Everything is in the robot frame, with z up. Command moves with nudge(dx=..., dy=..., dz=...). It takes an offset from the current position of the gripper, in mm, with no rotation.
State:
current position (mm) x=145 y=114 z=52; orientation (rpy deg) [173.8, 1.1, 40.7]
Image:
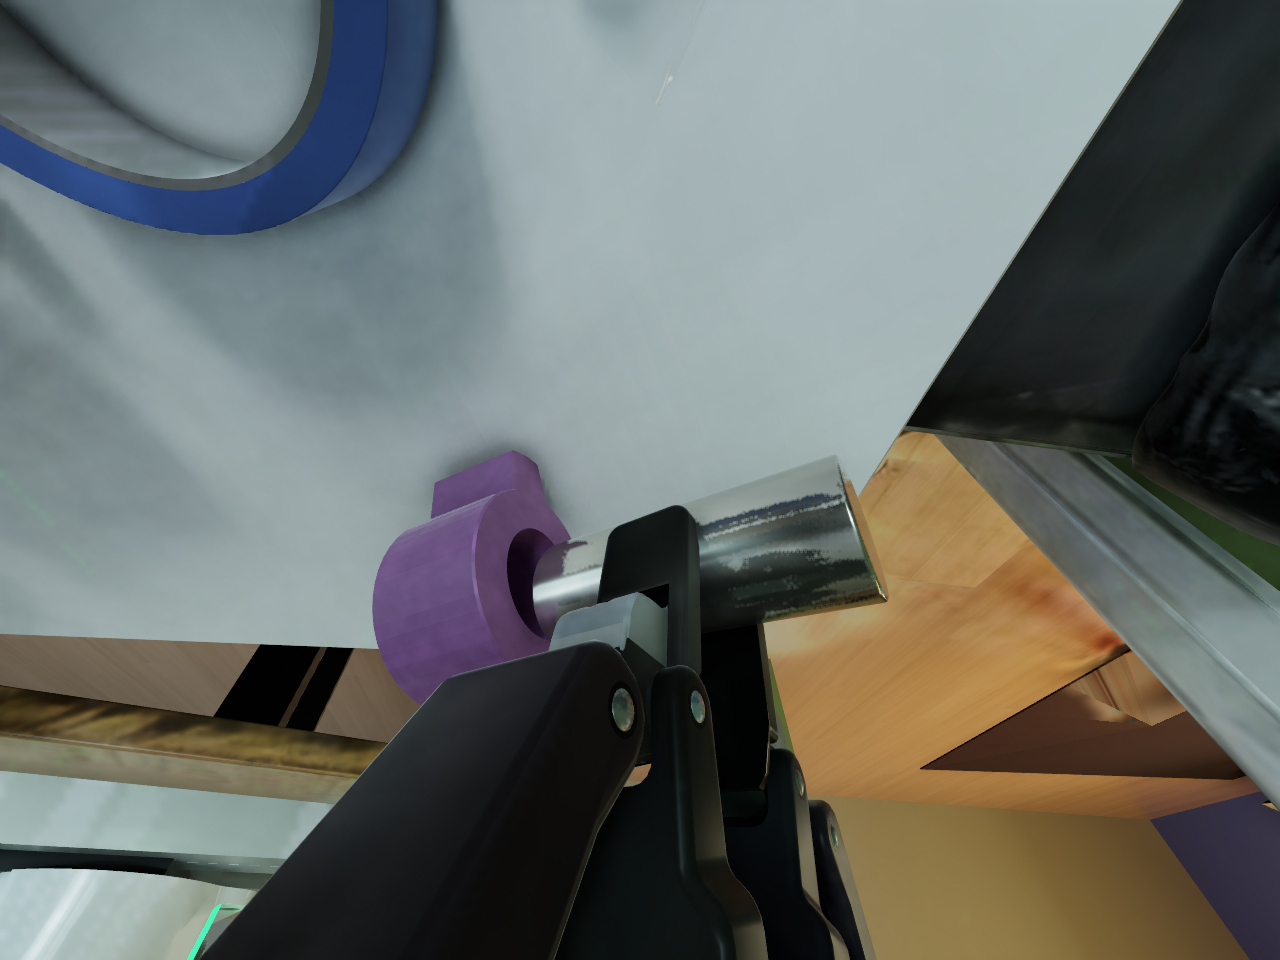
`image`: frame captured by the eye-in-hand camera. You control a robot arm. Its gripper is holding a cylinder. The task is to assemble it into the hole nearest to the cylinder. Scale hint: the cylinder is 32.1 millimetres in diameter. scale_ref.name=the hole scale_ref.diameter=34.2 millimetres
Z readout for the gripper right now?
52

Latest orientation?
[173.8, 1.1, 40.7]
